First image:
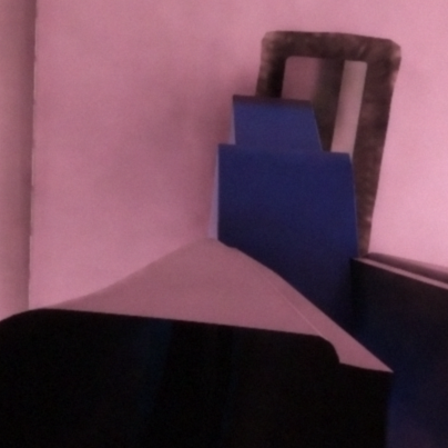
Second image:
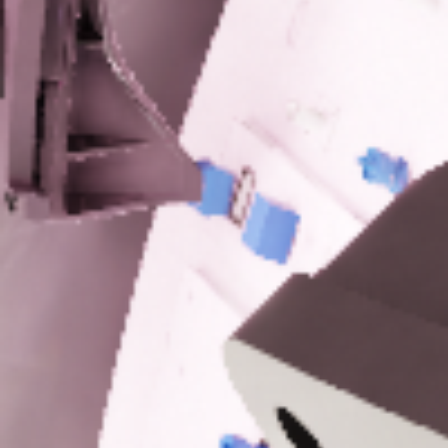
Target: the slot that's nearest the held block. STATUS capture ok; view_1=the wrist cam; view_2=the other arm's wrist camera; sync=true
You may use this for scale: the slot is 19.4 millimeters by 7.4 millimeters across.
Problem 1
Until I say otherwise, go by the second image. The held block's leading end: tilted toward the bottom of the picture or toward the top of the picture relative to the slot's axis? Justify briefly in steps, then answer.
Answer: Leading end at (229, 193)
10 mm back along its center line: (209, 188)
If it were straight, that would be at (210, 185)
The difference has a component of 3.5 px toward the bottom of the picture
At about 2.56 px/mm, that's 3.5 / 2.56 = 1.4 mm
Its back end leans asin(1.4 / 10) = 8° that way, so its leading end points toward the top of the picture
So: Up

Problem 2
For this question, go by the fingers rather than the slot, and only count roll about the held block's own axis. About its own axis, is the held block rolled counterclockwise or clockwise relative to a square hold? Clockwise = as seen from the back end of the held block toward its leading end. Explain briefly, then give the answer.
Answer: Across its leading end, its midline runs from (225, 215) to (233, 170)
Square in the fingers, that would run from (225, 215) to (233, 171)
So it's rolled about 2° counterclockwise
So: Counterclockwise

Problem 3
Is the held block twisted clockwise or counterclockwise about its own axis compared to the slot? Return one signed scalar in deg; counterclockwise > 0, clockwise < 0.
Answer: 1

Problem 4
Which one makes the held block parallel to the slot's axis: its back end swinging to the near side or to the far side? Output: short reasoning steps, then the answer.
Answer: If it were straight, the held block would be seen about 57° from end-on
It's seen about 59° from end-on
Its back end leans 59 - 57 = 2° to the far side, so its leading end points to the near side
So: Near side

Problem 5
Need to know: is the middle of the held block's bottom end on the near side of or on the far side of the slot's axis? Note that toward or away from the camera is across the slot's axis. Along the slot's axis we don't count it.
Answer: Far side
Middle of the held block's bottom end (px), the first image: (259, 192)
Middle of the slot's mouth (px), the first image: (313, 162)
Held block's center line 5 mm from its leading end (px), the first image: (262, 226)
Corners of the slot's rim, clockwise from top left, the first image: (285, 54), (371, 61), (338, 260), (259, 255)
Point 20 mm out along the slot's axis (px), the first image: (353, 277)
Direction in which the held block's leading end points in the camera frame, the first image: [-0.01, -0.49, 0.87]
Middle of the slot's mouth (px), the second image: (242, 196)
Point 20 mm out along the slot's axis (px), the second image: (204, 181)
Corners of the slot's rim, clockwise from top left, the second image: (245, 170), (253, 177), (239, 222), (231, 215)
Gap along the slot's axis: 3.3 mm
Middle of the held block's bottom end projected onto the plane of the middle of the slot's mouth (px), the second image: (235, 195)
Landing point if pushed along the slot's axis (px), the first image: (256, 176)
